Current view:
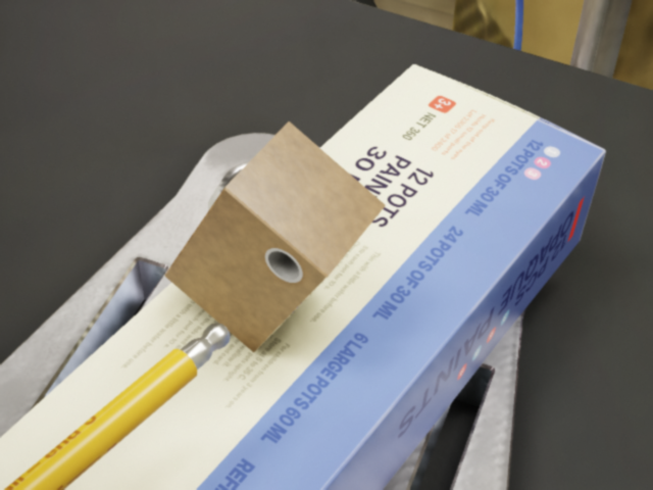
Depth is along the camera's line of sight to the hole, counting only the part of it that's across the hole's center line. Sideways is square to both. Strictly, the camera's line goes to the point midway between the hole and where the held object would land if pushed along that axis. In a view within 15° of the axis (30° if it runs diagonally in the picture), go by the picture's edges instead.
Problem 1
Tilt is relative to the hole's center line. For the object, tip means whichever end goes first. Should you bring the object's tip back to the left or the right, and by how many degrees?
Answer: The left, 8.5°
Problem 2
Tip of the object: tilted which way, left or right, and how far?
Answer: 8.5° to the right
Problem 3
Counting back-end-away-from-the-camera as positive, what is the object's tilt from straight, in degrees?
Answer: 5.4 degrees
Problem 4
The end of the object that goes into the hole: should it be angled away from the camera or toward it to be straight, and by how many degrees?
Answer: Away from the camera, 5.4°
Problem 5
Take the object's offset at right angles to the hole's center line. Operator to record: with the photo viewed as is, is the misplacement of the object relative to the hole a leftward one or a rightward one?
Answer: Leftward
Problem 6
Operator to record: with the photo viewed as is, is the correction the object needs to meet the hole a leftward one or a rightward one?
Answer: Rightward
